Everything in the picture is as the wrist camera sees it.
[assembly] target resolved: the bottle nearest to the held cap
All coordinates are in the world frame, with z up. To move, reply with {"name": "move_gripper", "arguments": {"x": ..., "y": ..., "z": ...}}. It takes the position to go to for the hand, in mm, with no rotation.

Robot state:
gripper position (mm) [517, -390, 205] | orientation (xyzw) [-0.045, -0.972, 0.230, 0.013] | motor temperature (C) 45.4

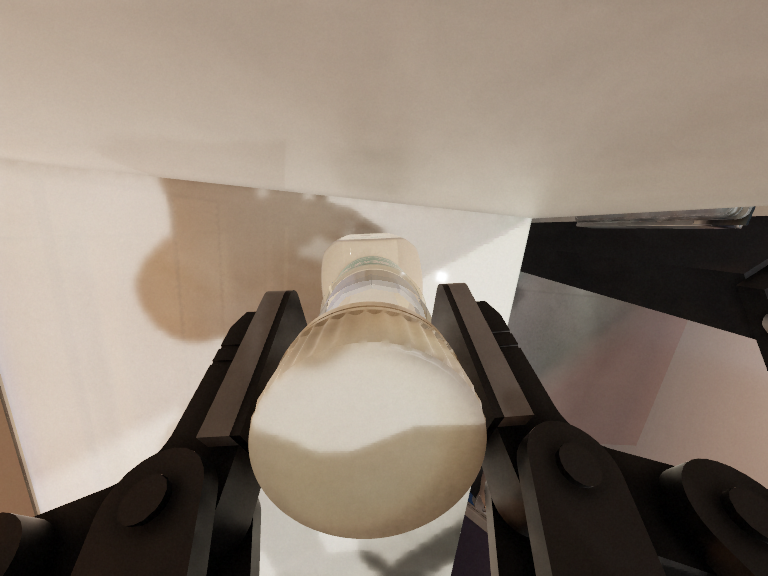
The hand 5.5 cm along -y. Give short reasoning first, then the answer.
Now at [517, -390, 205]
Move by [0, -55, 0]
x: 517 + 0 = 517
y: -390 - 55 = -445
z: 205 + 0 = 205
Answer: {"name": "move_gripper", "arguments": {"x": 517, "y": -445, "z": 205}}
